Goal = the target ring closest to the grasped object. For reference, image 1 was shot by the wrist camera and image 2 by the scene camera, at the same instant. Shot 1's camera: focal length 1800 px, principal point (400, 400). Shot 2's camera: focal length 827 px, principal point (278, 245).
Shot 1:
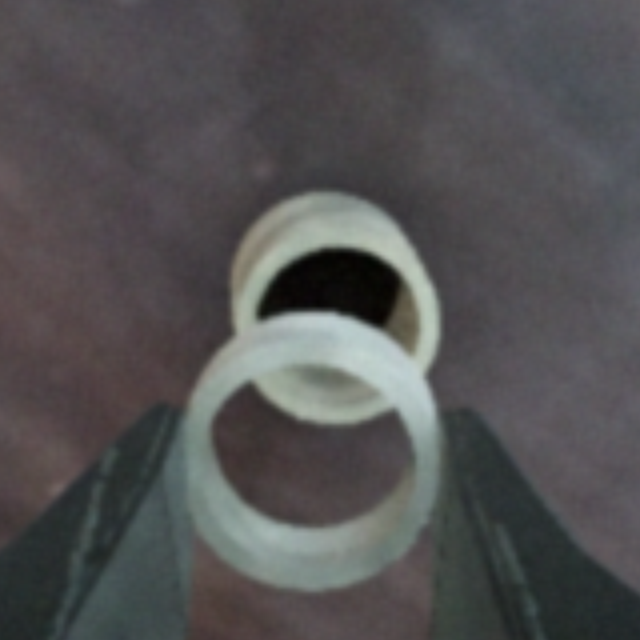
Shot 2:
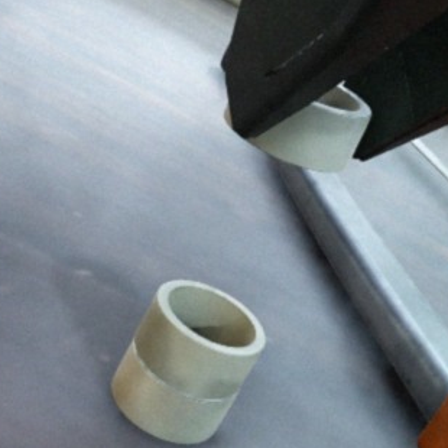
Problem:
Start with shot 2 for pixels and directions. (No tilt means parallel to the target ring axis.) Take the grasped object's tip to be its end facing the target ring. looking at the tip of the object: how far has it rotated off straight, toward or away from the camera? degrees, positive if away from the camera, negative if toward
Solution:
+2.1°
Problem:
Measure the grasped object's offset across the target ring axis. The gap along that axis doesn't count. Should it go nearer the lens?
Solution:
No
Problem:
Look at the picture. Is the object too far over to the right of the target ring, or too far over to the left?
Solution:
left
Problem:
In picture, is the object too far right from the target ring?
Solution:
No
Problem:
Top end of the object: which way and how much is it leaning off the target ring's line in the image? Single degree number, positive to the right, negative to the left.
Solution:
-4.8°
